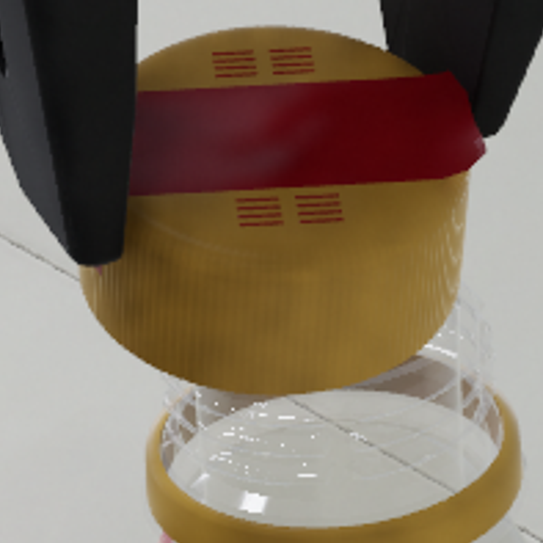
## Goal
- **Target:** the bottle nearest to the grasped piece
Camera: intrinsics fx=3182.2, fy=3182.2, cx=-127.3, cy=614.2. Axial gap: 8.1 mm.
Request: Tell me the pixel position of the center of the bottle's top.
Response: (322, 312)
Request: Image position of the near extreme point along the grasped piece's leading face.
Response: (272, 396)
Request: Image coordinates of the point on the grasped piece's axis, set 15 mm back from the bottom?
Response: (277, 112)
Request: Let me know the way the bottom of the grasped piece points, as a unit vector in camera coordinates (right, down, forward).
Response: [0.05, 0.67, 0.74]
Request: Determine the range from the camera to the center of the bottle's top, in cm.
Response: 26.1 cm
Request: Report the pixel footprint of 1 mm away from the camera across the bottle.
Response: 6.2
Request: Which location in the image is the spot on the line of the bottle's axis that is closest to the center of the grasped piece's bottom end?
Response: (316, 223)
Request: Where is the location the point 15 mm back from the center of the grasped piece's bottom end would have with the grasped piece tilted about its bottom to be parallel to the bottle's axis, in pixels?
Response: (254, 90)
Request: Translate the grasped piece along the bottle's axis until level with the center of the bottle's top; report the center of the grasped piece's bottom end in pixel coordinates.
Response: (275, 353)
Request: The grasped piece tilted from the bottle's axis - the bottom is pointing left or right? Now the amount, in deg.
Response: left, 6 degrees
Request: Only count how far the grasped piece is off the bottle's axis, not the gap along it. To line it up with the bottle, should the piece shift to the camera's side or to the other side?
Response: the other side
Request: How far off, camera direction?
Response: 6 mm too close to the camera.
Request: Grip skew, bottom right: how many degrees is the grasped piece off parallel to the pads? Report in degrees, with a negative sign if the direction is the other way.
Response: 0
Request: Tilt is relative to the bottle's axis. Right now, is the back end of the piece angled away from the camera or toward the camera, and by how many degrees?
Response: Toward the camera, 13 degrees
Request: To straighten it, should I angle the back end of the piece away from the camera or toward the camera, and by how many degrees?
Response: Away from the camera, 13 degrees
